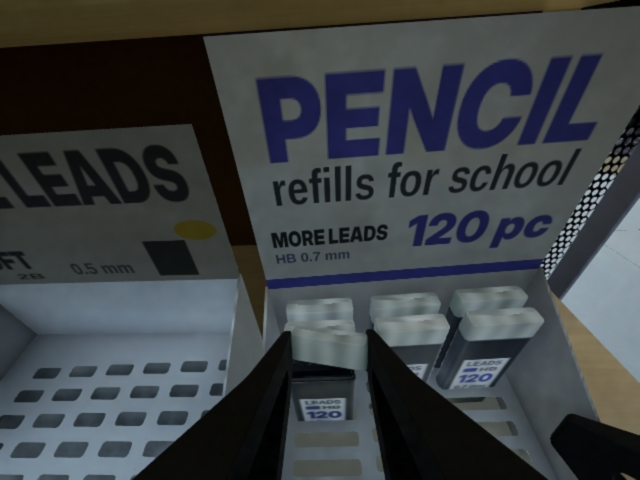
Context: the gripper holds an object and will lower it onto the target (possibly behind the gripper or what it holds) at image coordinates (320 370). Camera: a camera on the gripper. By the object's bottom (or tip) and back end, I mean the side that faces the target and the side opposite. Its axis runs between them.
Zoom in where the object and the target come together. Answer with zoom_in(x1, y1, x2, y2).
zoom_in(250, 260, 410, 420)
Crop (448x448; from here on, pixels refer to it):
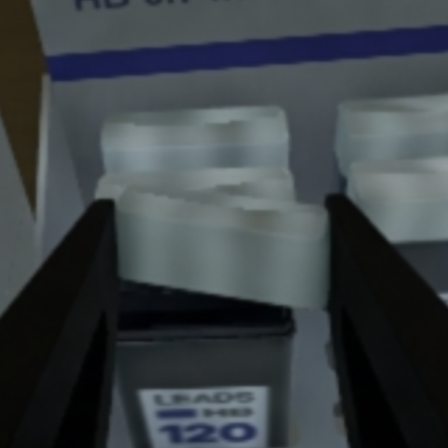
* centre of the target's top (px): (196, 308)
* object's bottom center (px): (221, 277)
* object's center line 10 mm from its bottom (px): (219, 218)
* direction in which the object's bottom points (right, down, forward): [0.04, 0.97, 0.22]
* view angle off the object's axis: 51.8 degrees
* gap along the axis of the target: 12 mm
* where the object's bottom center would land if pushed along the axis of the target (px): (223, 317)
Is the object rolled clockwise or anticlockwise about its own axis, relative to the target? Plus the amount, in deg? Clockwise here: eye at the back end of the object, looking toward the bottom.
clockwise, 15.3 degrees
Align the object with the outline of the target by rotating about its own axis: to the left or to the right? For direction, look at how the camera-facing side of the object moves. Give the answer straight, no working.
right
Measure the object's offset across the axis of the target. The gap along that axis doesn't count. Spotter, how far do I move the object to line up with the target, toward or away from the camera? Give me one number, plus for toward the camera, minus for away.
-2 mm
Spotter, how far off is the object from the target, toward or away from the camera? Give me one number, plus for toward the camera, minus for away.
+2 mm
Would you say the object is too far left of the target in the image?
No
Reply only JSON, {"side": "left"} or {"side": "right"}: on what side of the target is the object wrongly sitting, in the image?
{"side": "right"}
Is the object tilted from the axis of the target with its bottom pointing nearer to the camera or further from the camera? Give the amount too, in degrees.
nearer, 23.3 degrees
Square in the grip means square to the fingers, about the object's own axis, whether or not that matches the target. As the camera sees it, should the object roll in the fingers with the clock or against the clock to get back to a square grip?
against the clock
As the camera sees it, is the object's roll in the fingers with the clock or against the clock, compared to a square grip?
with the clock
